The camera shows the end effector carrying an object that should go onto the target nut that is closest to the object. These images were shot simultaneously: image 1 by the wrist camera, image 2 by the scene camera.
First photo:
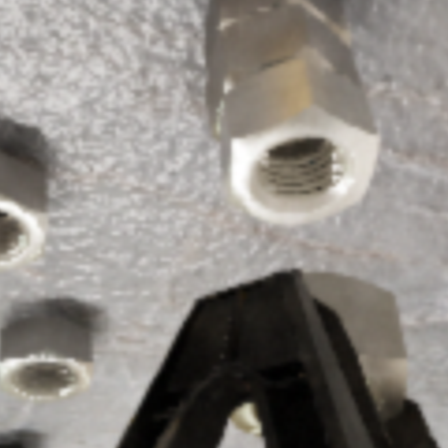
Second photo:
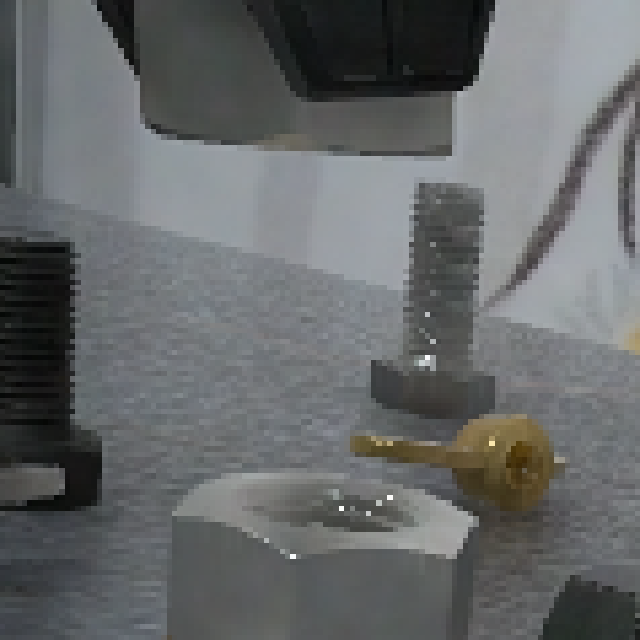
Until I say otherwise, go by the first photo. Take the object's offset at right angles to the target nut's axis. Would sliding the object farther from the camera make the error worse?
No
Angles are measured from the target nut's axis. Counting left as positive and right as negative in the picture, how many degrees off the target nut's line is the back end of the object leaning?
5°
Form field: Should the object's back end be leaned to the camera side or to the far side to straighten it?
The back end should be leaned 2° to the far side.
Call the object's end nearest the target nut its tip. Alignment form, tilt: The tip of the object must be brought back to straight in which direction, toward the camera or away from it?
The tip must be brought back 2° toward the camera.
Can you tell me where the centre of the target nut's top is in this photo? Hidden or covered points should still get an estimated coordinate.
[303, 176]
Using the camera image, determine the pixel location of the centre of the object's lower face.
[308, 324]
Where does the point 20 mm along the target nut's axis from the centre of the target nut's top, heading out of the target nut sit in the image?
[326, 274]
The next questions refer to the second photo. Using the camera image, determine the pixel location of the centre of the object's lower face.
[305, 146]
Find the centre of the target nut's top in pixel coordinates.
[334, 503]
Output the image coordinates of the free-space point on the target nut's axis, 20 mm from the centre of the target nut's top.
[351, 270]
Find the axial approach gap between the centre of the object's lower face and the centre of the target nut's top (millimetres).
29 mm
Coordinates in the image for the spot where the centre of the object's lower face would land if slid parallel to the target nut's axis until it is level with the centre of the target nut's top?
[283, 492]
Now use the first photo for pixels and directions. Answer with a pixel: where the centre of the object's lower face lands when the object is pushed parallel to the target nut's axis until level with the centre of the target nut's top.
[275, 172]
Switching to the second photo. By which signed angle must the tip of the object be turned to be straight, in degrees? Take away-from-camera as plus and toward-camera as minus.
+2°
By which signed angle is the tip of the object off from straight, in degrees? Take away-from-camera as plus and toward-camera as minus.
-2°
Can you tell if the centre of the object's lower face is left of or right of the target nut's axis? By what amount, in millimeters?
left, 4 mm
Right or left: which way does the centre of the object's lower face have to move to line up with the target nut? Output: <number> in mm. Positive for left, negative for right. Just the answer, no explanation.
-4
